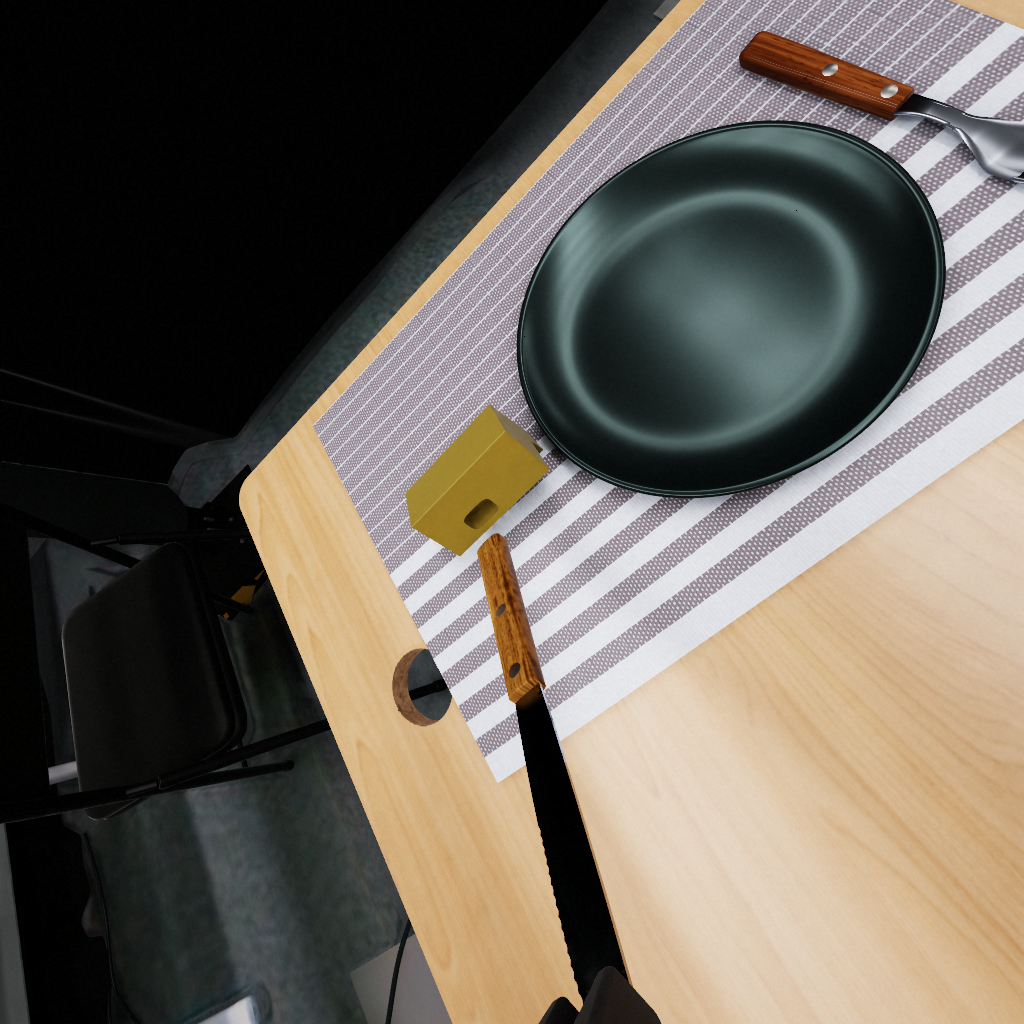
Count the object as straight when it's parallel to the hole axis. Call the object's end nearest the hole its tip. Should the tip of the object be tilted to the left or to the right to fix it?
The tip should be tilted to the left.

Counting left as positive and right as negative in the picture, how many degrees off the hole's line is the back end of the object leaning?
3°

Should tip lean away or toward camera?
toward

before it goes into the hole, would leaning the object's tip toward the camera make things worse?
no

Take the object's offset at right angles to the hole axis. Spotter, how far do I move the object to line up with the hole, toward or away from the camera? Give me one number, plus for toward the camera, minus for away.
+7 mm
